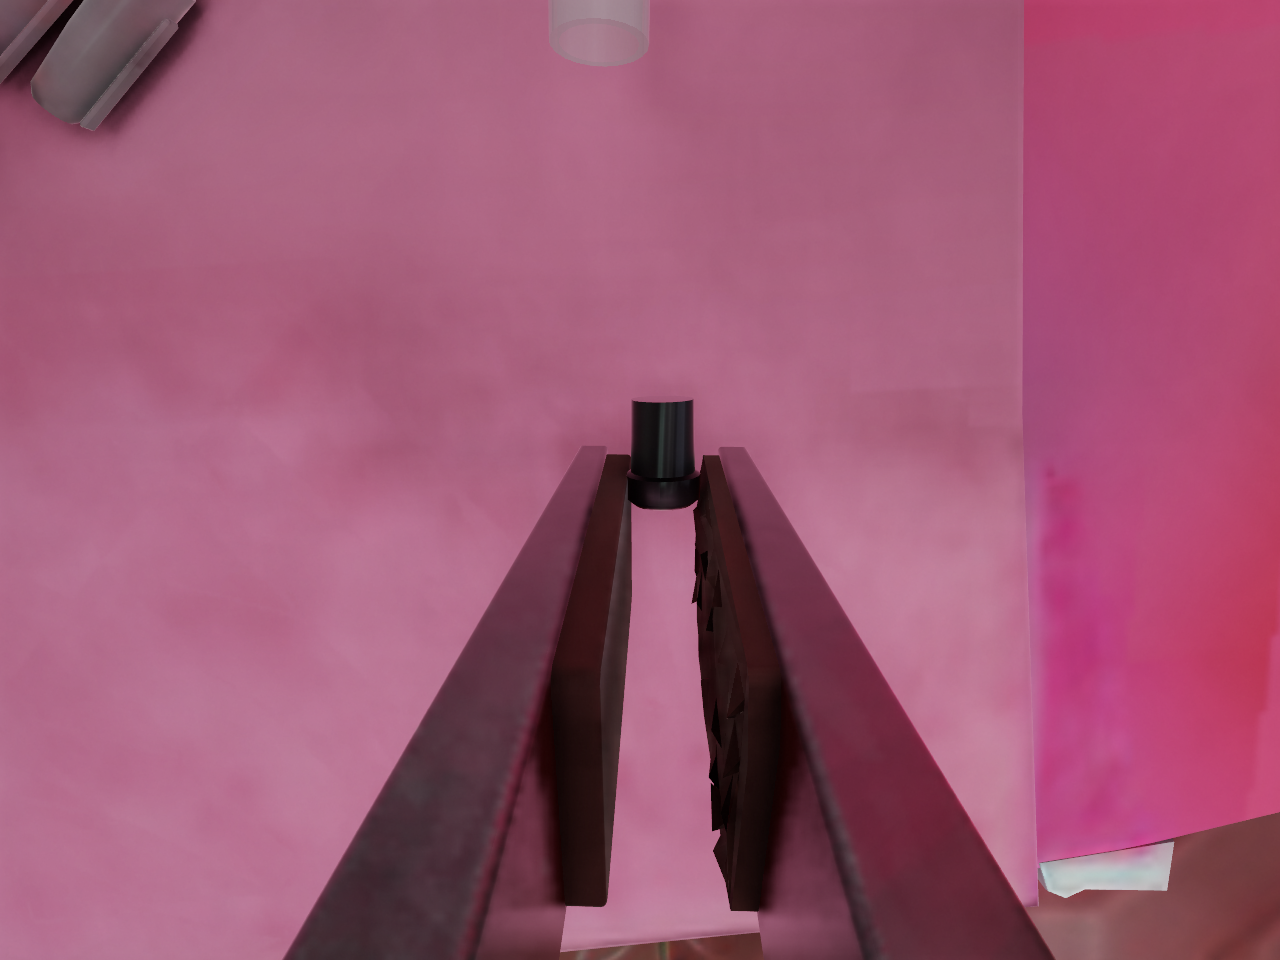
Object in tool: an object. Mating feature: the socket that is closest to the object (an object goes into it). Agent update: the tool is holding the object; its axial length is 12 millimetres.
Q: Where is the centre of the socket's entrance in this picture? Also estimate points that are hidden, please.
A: (599, 44)

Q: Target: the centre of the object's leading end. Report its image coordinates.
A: (662, 398)

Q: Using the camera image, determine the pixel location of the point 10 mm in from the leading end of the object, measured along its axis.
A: (662, 485)

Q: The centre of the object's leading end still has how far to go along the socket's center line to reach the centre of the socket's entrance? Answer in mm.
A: 33.9 mm

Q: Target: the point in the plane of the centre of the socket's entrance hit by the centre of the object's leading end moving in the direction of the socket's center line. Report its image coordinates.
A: (671, 55)

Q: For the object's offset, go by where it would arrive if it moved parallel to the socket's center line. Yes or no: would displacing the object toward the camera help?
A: Yes

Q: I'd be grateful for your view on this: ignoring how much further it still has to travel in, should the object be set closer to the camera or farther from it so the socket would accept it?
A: closer

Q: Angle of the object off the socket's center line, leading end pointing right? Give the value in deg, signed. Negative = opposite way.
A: -2

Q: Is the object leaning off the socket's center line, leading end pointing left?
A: yes

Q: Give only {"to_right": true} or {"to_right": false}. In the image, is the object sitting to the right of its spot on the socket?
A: {"to_right": true}

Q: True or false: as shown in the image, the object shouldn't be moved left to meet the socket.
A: False
